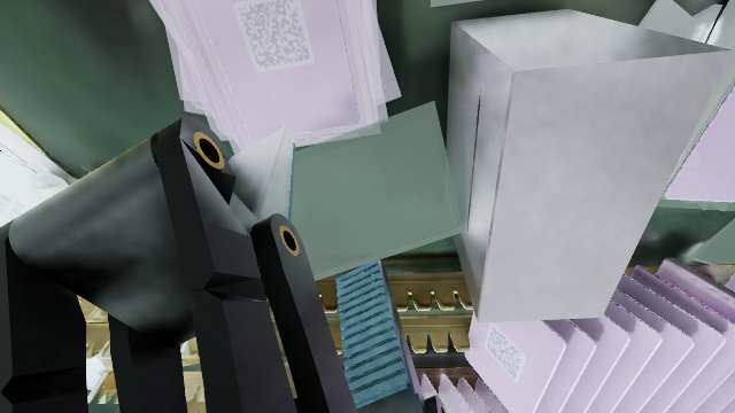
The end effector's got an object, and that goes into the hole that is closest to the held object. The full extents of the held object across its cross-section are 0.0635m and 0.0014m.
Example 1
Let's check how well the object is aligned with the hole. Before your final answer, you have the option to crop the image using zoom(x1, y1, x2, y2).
zoom(260, 20, 540, 300)
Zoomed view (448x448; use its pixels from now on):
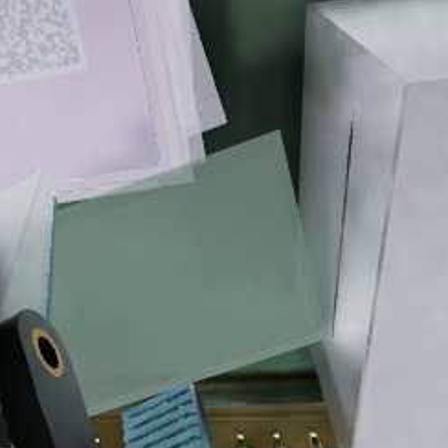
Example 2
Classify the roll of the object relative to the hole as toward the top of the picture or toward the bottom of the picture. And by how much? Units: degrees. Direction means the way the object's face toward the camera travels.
1 degree up
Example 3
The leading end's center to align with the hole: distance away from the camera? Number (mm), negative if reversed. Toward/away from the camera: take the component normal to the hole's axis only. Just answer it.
-5.4
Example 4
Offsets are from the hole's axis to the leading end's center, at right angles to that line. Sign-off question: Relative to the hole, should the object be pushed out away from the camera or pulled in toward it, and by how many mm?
In toward the camera, 5.4 mm
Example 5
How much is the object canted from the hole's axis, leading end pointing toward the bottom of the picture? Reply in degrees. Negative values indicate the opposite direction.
-15
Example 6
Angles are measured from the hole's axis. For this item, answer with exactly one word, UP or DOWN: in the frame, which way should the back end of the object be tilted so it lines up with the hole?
UP
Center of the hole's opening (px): (340, 244)
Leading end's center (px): (306, 247)
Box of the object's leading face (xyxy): [279, 129, 326, 338]
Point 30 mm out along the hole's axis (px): (216, 254)
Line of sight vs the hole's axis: 77 degrees
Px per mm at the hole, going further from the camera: 1.0
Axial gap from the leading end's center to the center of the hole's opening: 7.3 mm
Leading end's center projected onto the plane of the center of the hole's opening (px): (335, 244)
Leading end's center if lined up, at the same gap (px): (310, 247)
